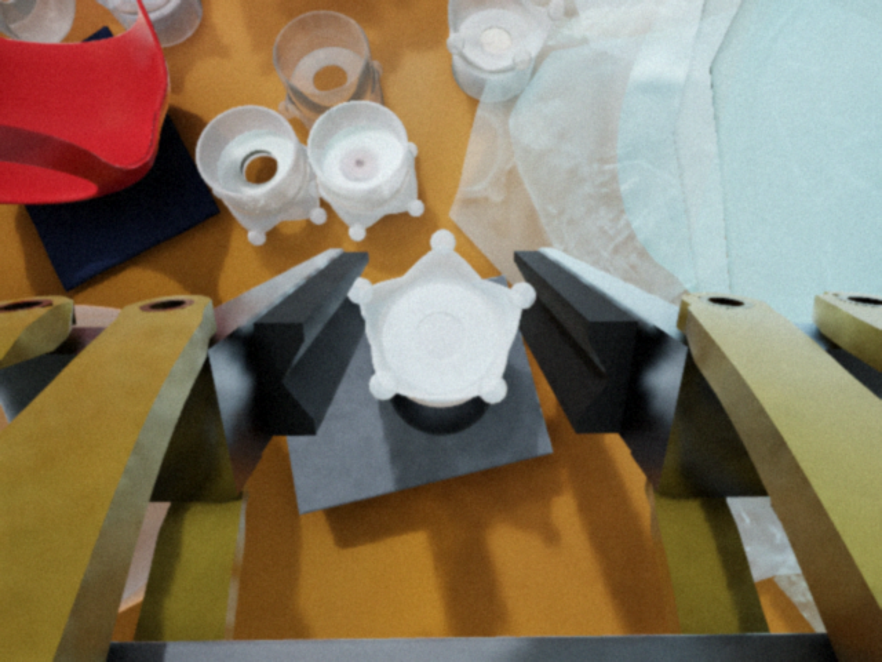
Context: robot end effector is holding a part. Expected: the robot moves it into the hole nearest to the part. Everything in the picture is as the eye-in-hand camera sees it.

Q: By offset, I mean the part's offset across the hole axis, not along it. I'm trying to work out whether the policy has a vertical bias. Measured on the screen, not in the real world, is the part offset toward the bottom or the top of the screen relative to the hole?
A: Top
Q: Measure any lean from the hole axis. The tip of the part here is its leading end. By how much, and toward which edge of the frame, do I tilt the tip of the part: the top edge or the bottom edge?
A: 10.5° toward the top edge
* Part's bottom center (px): (440, 349)
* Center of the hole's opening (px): (440, 379)
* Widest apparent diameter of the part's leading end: 115 px
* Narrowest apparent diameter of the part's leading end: 109 px
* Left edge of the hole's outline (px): (386, 379)
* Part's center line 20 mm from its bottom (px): (440, 328)
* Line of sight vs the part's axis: 18.0°
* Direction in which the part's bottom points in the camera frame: [0.00, 0.35, 0.94]
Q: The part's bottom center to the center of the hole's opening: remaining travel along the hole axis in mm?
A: Can't tell exactly when looking along the axis: probably 0 to 16 mm. A look from the side would settle it.
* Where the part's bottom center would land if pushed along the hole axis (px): (440, 354)
